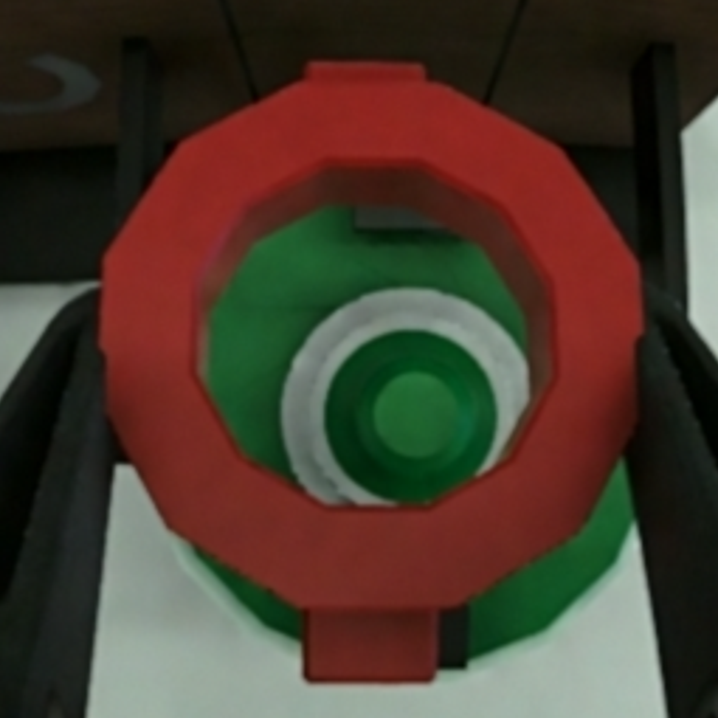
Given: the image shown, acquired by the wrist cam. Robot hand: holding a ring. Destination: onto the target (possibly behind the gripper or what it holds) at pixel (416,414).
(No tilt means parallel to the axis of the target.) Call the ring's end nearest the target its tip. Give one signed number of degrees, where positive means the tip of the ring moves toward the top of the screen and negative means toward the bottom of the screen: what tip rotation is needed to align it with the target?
10
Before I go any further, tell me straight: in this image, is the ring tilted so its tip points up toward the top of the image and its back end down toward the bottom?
No
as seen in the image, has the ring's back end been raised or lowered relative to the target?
it's been raised.
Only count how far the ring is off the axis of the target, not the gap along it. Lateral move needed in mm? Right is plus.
8.2 mm
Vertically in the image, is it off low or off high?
High
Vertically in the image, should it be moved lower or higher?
Lower
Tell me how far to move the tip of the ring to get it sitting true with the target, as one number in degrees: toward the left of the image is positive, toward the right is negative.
-3°
